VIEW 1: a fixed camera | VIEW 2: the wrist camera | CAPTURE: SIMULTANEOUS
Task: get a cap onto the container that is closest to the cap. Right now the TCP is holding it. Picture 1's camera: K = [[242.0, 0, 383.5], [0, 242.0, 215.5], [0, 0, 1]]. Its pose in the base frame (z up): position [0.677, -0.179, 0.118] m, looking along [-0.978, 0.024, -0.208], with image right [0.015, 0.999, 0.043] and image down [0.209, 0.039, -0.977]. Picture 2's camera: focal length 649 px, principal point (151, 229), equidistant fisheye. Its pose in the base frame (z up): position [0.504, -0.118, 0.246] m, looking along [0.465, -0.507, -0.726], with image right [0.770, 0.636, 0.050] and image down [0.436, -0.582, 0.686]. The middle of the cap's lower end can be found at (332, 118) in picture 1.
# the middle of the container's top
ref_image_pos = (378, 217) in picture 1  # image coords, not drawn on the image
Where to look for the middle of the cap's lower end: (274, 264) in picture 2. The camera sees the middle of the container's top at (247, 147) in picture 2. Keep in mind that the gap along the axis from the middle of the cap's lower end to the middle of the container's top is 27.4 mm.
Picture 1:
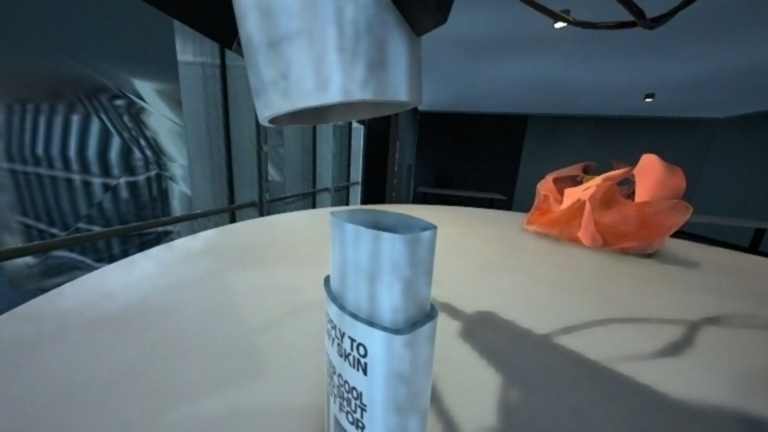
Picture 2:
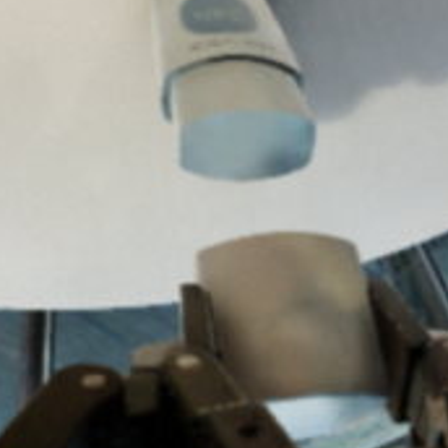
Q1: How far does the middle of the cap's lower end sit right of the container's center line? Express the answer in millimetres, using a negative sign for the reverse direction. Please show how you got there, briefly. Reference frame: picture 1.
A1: Leading end at (332, 118), container at (378, 217)
Gap along the axis ≈ 27.4 mm
Pushed straight on, it lands at (332, 229)
Its miss has a component of 45.0 px left
Scale that way ≈ 3.4 px/mm
Offset = 45.0 / 3.4 = 13.2 mm
So: -13.2

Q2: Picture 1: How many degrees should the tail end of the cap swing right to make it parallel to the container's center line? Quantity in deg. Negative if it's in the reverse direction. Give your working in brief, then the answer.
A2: Leading end at (332, 118)
20 mm back along its center line: (318, 18)
If it were straight, that would be at (331, 22)
The difference has a component of 13.0 px left
At about 4.71 px/mm, that's 13.0 / 4.71 = 2.8 mm
Its tail end leans asin(2.8 / 20) = 8° that way, so its leading end points right
So: 8

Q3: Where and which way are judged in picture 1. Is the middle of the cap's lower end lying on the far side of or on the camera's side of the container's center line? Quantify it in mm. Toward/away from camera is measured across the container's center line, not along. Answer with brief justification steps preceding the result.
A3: Picture 1: leading end at (332, 118), container at (378, 217)
Picture 2: leading end at (274, 264), container at (247, 147)
Let g be the gap along the axis, d the offset away from picture 1's camera, and s the offset to the right in picture 1
s ≈ -13.2 mm
In picture 1 it looks 23.2 mm out along the axis: 0.98 g + 0.21 d + 0.02 s = 23.2
In picture 2 it looks 32.7 mm out along the axis: 0.61 g - 0.63 d - 0.48 s = 32.7
Solving: g = 27.3 mm, d = -15.5 mm
So: Camera's side, 15.5 mm

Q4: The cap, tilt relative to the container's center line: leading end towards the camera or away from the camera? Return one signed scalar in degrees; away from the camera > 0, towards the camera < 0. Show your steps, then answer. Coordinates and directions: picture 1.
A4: If it were straight, the cap would be seen about 99° from end-on
It's seen about 96° from end-on
Its tail end leans 99 - 96 = 3° towards the camera, so its leading end points away from the camera
So: 3

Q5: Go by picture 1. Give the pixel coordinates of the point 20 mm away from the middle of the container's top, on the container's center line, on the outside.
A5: (380, 154)

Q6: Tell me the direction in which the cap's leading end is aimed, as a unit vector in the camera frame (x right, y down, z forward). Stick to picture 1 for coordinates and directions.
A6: [0.09, 0.95, 0.29]

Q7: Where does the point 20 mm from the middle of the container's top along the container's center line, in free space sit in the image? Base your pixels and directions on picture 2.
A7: (260, 192)

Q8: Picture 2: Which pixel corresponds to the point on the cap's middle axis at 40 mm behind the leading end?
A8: (295, 400)

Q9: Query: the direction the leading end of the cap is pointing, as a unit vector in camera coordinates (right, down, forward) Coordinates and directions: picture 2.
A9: [-0.03, -0.79, 0.61]

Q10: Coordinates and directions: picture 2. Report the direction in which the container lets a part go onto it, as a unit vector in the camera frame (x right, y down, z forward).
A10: [-0.05, -0.69, 0.73]

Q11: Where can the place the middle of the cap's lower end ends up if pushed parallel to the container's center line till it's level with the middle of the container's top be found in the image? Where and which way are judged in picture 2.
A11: (258, 199)
